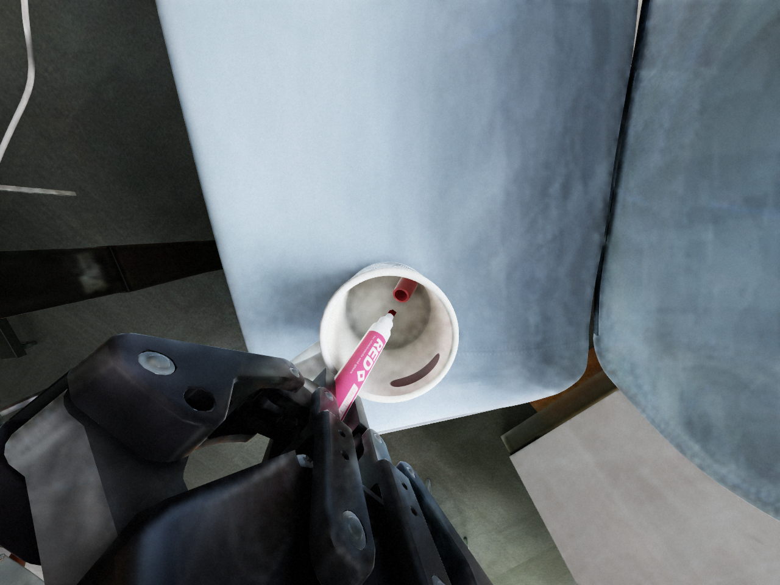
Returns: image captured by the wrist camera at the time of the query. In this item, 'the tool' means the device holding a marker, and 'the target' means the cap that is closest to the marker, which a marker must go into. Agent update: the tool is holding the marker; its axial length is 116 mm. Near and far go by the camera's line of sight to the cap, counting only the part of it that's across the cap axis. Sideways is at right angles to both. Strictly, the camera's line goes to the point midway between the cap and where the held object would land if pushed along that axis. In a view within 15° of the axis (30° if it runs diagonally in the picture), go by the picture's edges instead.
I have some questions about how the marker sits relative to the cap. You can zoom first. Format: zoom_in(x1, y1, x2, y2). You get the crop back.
zoom_in(360, 260, 460, 360)
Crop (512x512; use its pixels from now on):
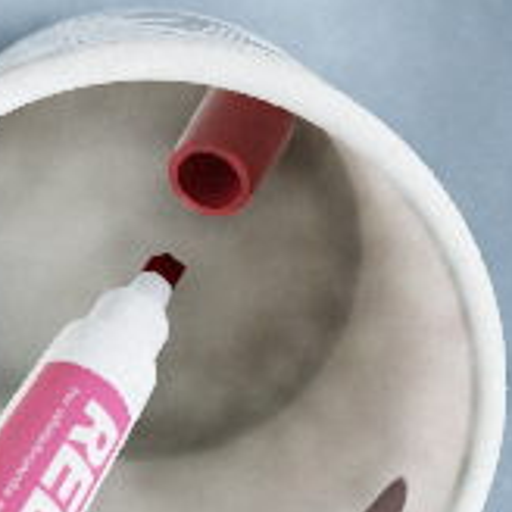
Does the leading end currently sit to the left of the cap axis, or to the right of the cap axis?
right
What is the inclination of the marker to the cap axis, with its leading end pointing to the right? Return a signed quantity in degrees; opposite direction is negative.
1
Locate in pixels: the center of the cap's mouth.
(208, 180)
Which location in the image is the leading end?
(172, 261)
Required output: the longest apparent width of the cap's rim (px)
68 px
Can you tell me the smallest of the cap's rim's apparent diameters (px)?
53 px
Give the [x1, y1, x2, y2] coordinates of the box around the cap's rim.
[177, 151, 240, 209]
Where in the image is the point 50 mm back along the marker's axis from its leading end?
(28, 490)
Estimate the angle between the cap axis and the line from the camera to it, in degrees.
39 deg
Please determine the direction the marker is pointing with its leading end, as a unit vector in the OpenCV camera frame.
[0.39, -0.54, 0.75]
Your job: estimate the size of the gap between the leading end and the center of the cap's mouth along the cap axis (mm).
25.5 mm
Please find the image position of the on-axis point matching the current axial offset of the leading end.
(157, 263)
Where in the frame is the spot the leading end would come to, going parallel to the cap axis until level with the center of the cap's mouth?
(222, 178)
